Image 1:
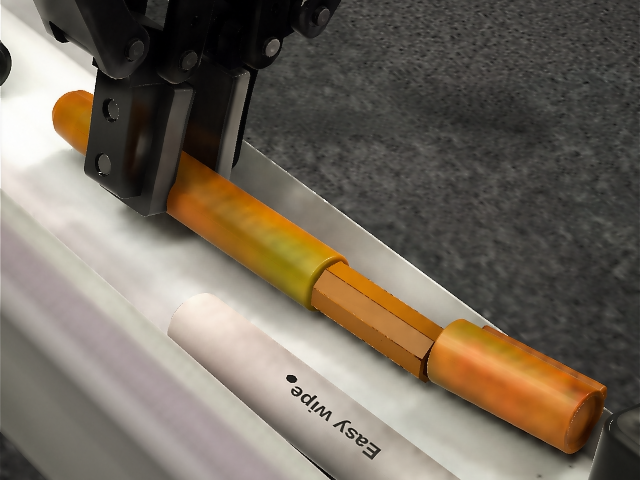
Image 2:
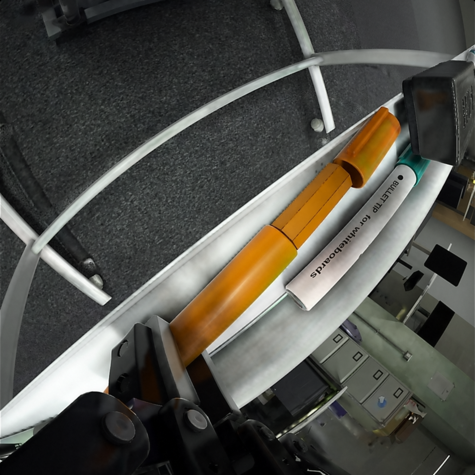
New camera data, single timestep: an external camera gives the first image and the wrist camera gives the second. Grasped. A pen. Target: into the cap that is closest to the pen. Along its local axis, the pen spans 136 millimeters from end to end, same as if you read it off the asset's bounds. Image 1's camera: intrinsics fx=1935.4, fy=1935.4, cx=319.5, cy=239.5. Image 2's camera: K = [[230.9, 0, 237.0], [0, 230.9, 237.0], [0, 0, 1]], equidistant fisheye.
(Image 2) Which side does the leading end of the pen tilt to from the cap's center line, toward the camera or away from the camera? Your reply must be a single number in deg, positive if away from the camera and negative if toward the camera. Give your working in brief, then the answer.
If it were straight, the pen would be seen about 61° from end-on
It's seen about 56° from end-on
Its back end leans 61 - 56 = 5° toward the camera, so its leading end points away from the camera
So: +5
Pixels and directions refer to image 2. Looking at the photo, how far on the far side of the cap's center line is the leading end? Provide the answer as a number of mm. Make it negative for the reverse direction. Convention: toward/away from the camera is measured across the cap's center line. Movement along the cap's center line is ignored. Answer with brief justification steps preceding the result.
Image 2: leading end at (338, 176), cap at (347, 174)
Image 1: leading end at (438, 358), cap at (447, 350)
Let g be the gap along the axis, d the offset away from image 2's camera, and s the offset to the right in image 2
s ≈ -2.3 mm
In image 2 it looks 3.2 mm out along the axis: 0.85 g + 0.52 d + 0.01 s = 3.2
In image 1 it looks 2.7 mm across the axis (down is positive): 0.99 d - 0.12 s = 2.7
Solving: g = 2.3 mm, d = 2.4 mm
So: +2.4
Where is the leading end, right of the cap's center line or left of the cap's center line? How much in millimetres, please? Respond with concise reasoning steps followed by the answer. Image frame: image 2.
Leading end at (338, 176), cap at (347, 174)
Gap along the axis ≈ 2.3 mm
Pushed straight in, it lands at (341, 172)
Its miss has a component of 5.8 px left
Scale that way ≈ 2.46 px/mm
Offset = 5.8 / 2.46 = 2.4 mm
So: 2.4 mm left
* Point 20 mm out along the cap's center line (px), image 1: (381, 314)
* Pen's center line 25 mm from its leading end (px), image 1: (361, 306)
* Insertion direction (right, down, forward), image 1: [0.76, 0.39, -0.52]
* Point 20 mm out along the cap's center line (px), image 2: (318, 208)
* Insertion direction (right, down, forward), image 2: [0.69, -0.73, 0.02]
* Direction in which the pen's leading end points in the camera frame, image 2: [0.69, -0.71, 0.11]
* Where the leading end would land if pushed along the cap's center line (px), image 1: (445, 362)
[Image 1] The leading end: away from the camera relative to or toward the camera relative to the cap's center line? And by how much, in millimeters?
2.0 mm away
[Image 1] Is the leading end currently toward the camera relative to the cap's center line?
No
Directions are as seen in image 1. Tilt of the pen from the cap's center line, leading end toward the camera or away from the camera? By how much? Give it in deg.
1 deg toward
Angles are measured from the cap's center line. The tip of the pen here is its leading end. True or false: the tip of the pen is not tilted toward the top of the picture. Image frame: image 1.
True
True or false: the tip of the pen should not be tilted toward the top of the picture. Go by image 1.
False
